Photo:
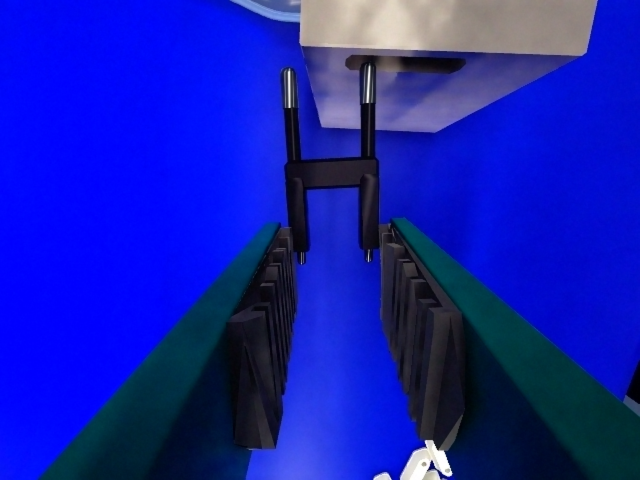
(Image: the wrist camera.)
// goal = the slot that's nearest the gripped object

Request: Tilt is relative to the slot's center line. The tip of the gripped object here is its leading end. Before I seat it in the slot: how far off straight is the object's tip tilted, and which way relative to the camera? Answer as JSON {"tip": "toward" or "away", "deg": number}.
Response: {"tip": "toward", "deg": 5}

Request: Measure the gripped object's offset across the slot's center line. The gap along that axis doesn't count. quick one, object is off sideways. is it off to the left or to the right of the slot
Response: to the left

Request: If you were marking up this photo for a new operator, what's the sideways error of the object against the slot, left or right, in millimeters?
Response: Left, 17.8 mm

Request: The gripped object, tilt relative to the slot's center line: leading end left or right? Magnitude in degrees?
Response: left, 5°

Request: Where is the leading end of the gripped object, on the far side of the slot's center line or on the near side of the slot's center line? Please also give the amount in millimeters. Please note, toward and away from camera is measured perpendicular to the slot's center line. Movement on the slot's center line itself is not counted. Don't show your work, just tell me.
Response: near side, 3.3 mm

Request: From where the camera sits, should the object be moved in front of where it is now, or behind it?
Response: behind

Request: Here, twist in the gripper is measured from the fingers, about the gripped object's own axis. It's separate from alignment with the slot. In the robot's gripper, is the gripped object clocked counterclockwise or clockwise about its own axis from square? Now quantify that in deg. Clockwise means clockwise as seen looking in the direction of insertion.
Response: counterclockwise, 1°

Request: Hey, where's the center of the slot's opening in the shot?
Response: [403, 64]

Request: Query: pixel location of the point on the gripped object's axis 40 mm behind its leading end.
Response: [333, 230]

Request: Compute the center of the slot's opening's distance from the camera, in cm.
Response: 8.2 cm

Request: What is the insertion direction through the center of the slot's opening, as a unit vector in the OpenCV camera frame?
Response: [0.05, -0.98, -0.19]

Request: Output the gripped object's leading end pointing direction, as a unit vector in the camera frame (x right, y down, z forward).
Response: [-0.05, -0.96, -0.27]

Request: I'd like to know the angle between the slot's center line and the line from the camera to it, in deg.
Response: 70°

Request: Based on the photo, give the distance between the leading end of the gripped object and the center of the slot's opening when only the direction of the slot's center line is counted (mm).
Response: 1.4 mm

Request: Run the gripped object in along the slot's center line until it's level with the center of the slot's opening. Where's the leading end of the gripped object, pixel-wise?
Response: [327, 58]

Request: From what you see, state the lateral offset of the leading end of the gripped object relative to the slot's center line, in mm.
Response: 18.1 mm
